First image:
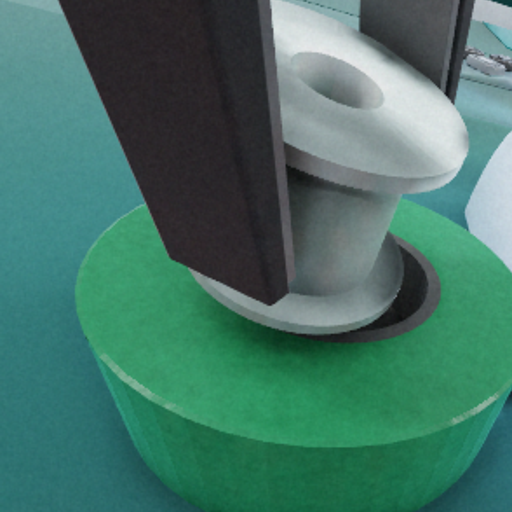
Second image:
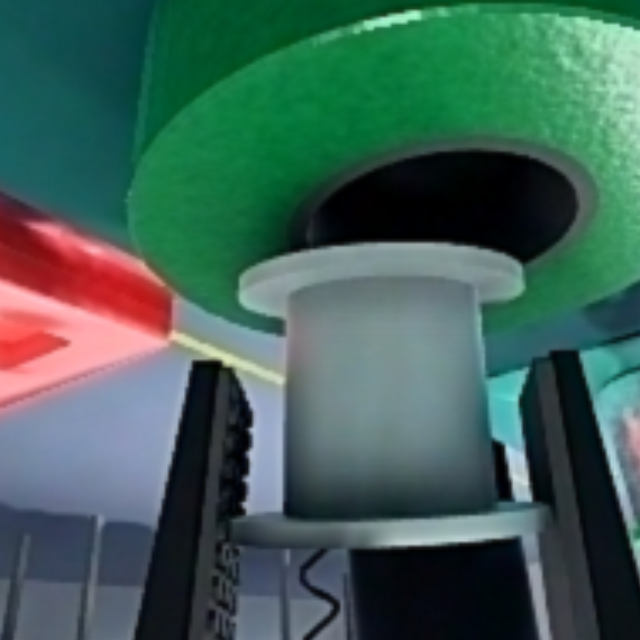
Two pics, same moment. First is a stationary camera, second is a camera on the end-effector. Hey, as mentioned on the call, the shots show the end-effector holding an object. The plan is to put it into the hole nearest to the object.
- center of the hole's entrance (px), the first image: (338, 269)
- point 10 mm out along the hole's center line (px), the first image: (340, 237)
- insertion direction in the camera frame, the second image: [-0.10, -0.79, 0.60]
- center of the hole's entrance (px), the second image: (443, 229)
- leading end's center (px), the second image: (381, 280)

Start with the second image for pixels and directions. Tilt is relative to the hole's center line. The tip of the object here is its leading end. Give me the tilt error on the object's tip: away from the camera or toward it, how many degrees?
Toward the camera, 13°

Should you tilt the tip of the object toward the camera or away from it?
away
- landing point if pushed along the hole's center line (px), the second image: (375, 228)

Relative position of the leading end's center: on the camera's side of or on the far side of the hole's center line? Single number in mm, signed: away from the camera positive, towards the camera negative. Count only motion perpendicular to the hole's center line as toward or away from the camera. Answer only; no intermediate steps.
-3.6

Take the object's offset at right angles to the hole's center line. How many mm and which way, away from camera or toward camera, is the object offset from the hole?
3.6 mm toward the camera.
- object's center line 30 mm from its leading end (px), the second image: (388, 464)
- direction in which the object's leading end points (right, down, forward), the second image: [-0.04, -0.91, 0.40]

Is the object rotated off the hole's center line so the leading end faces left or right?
right

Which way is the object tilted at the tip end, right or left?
Right
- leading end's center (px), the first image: (301, 250)
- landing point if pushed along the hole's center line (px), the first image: (300, 286)
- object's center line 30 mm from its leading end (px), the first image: (327, 132)
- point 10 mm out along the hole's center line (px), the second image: (451, 277)

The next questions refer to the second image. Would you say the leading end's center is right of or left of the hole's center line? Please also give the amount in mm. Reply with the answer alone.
left, 12.6 mm

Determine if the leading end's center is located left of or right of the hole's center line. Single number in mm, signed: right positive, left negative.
-12.6

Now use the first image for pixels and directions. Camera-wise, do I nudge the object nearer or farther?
farther

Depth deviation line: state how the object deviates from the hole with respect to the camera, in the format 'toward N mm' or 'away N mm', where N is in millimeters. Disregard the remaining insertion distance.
toward 9.2 mm
